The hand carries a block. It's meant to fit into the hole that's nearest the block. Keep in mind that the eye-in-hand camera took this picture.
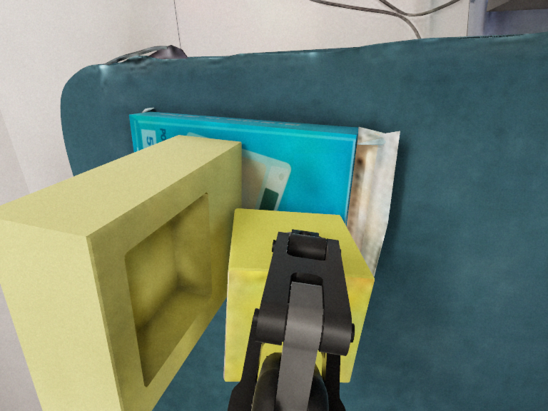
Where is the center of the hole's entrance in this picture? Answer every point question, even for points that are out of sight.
(179, 280)
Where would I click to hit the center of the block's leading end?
(228, 287)
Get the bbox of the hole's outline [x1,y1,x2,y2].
[123, 190, 212, 390]
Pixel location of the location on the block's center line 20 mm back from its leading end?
(262, 288)
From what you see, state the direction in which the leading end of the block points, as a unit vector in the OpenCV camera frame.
[-0.99, -0.06, -0.10]
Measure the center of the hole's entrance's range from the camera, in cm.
19.3 cm
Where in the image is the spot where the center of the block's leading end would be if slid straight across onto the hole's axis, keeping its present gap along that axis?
(207, 287)
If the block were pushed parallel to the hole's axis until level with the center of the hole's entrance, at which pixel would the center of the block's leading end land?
(203, 282)
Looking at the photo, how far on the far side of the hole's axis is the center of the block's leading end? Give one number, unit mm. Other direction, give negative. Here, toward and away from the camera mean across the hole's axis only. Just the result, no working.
31.5
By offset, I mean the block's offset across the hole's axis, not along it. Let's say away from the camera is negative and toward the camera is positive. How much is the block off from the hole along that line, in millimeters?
-31.5 mm
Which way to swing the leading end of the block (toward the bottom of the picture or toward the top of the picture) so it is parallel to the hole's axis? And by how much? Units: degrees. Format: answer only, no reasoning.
up, 10 deg
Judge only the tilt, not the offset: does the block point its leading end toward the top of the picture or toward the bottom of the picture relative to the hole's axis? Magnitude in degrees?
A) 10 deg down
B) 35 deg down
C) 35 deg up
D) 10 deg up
A
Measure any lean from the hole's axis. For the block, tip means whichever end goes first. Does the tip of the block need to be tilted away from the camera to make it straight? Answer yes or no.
yes
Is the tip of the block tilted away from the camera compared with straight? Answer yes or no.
no
